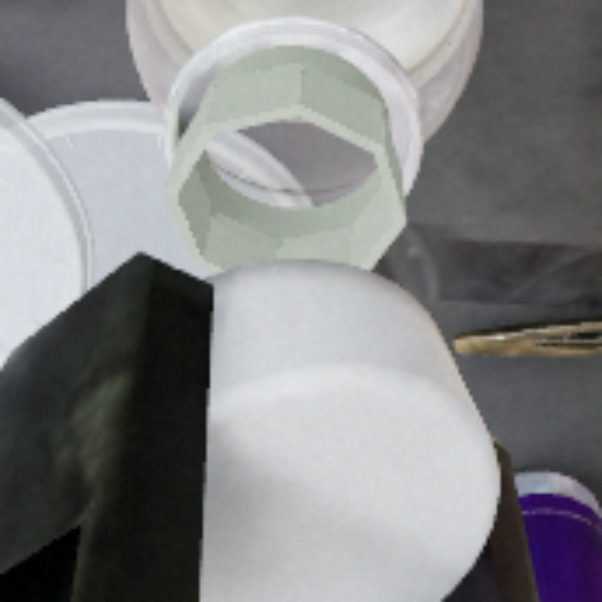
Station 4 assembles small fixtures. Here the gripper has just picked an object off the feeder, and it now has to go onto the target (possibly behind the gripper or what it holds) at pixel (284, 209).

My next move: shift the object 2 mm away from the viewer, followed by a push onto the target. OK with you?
Not yet. Tilt the object's back end 16 deg to the left and 4 deg away from the viewer, pivoting on its leading end. Then make that move, and guide it straight on.
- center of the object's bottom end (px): [266, 414]
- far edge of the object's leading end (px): [258, 550]
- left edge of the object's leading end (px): [70, 438]
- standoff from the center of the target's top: 32 mm
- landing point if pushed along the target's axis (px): [285, 197]
